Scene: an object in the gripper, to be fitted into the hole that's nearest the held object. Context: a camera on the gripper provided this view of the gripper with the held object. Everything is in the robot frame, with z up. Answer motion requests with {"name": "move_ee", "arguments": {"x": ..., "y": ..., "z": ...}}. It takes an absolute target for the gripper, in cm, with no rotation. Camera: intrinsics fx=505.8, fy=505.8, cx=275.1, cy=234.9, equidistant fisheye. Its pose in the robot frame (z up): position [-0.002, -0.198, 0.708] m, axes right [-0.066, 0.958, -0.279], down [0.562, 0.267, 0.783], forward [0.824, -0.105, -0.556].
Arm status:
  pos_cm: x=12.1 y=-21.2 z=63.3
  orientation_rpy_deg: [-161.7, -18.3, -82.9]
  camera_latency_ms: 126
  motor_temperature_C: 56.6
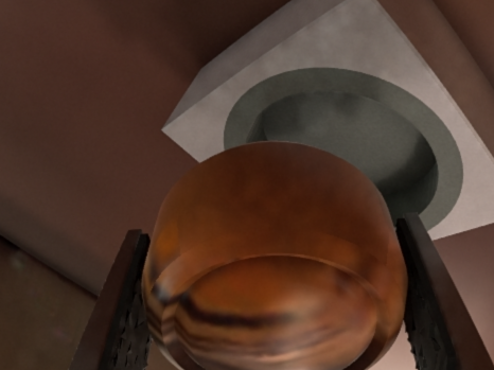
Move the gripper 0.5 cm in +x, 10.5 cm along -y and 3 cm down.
{"name": "move_ee", "arguments": {"x": 12.6, "y": -31.7, "z": 60.3}}
